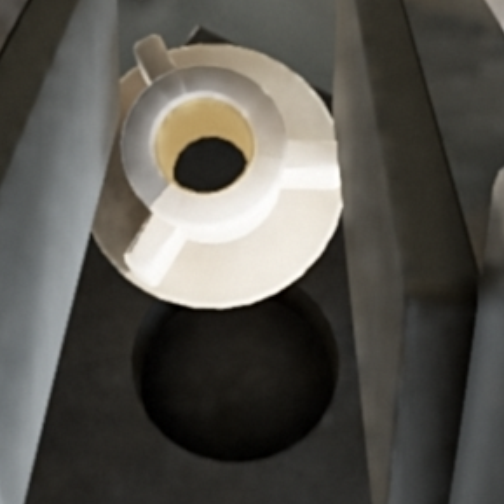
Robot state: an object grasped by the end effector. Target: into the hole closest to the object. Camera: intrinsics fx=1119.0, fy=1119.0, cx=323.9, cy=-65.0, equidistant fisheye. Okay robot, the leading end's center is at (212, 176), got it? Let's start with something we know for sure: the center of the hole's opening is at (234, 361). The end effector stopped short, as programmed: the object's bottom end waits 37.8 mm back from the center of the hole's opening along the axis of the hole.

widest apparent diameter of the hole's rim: 208 px
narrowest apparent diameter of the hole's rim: 195 px
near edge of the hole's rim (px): (245, 461)
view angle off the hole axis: 15 degrees
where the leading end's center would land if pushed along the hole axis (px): (224, 303)

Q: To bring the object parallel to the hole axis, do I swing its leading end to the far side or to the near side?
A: near side

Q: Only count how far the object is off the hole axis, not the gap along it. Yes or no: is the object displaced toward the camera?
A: No
